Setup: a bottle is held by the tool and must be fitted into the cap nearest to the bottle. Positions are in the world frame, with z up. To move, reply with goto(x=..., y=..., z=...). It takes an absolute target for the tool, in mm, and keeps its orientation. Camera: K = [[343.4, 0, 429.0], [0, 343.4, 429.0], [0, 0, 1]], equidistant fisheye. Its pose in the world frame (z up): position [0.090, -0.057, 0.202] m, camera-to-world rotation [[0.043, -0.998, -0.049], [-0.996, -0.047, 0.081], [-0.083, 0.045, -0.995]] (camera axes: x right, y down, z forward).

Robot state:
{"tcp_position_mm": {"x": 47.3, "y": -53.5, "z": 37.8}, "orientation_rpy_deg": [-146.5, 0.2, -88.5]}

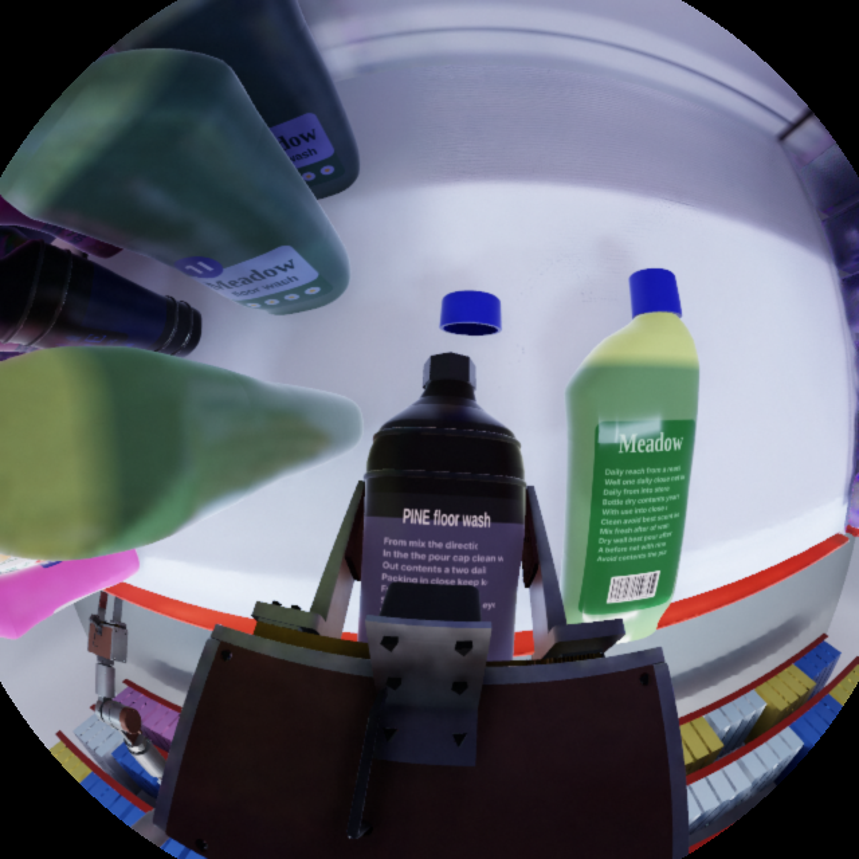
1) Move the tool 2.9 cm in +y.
goto(x=47.3, y=-24.5, z=37.8)
